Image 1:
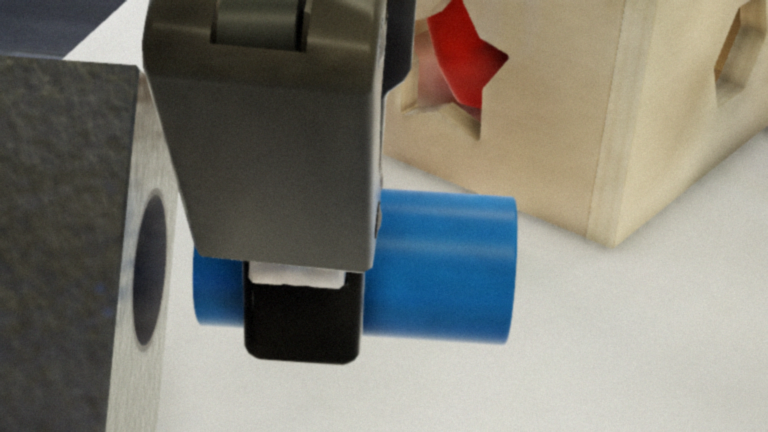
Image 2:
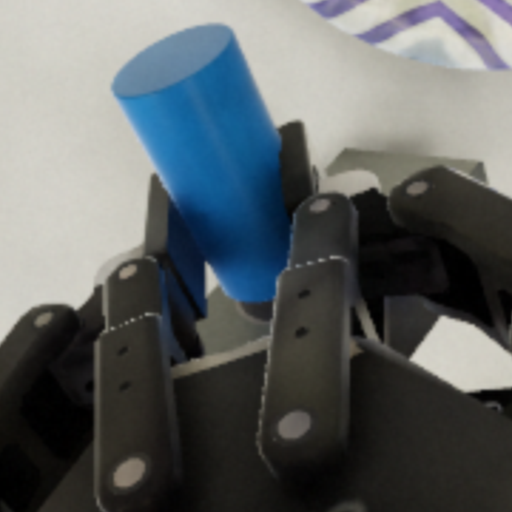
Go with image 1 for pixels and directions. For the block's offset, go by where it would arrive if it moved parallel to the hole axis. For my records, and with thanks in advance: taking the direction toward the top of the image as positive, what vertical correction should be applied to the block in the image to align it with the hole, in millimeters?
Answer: -4.5 mm
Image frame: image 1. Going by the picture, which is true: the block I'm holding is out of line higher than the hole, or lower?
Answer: higher
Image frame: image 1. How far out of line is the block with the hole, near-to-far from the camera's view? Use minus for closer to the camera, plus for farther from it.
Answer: -2.3 mm
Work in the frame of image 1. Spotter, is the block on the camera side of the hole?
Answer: Yes
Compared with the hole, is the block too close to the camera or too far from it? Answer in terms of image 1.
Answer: Too close
